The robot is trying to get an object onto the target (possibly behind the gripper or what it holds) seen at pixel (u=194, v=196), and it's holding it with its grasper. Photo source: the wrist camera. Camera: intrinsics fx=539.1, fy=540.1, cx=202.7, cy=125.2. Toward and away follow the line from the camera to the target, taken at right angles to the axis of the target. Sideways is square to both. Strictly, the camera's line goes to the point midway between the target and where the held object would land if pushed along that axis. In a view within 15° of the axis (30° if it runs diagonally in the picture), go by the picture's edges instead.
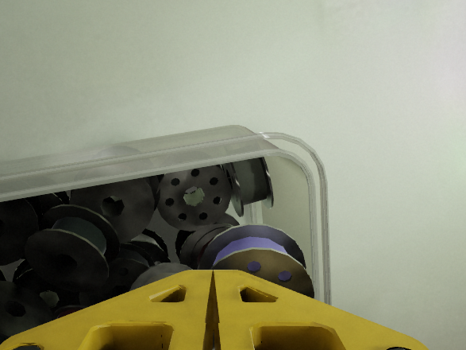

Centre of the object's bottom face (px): (252, 269)
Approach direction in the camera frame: [-0.19, -0.29, 0.94]
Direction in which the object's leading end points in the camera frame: [-0.01, -0.35, 0.94]
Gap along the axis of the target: 43.6 mm
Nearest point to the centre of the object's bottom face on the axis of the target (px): (232, 287)
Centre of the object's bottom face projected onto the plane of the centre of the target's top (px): (207, 183)
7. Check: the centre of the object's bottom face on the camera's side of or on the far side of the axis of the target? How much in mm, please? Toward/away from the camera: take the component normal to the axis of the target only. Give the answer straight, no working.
1.7 mm to the camera's side
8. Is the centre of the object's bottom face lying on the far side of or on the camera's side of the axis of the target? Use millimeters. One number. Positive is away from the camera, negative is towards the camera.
-1.7
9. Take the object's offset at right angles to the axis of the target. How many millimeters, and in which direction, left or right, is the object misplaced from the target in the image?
4.8 mm, right
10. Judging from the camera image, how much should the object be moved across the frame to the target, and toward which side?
4.8 mm toward the left
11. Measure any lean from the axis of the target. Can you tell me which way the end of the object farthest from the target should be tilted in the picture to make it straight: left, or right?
Right
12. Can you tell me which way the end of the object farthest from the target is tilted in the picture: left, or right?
Left
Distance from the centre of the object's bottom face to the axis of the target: 5.1 mm
